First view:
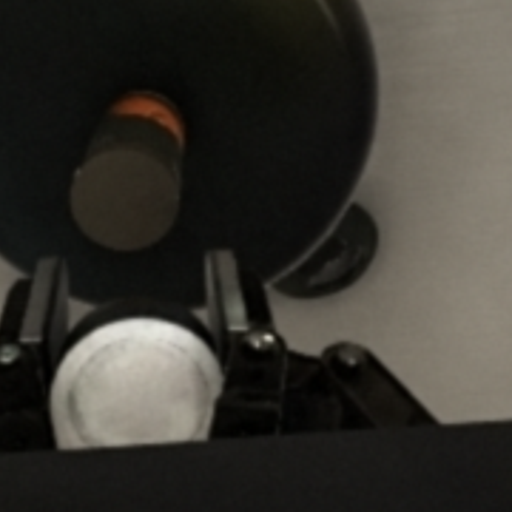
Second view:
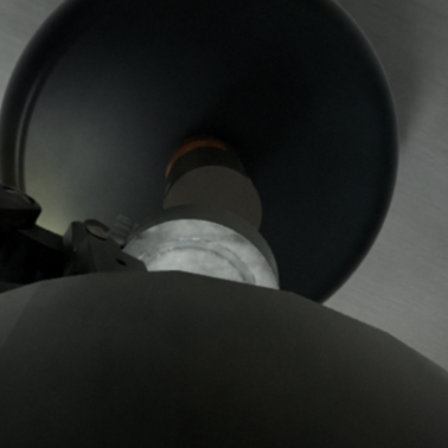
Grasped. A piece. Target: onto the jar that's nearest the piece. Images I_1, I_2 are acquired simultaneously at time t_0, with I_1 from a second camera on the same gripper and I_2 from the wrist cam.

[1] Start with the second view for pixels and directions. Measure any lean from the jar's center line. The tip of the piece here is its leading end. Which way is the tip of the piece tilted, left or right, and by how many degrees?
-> Right, 6 degrees
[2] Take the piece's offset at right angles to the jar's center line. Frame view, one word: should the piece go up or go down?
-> down
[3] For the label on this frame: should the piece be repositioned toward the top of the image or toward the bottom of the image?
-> Bottom
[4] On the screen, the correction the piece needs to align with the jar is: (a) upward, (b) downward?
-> (b) downward
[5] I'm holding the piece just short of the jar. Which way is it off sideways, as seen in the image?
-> Left.
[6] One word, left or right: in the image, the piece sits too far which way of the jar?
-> left
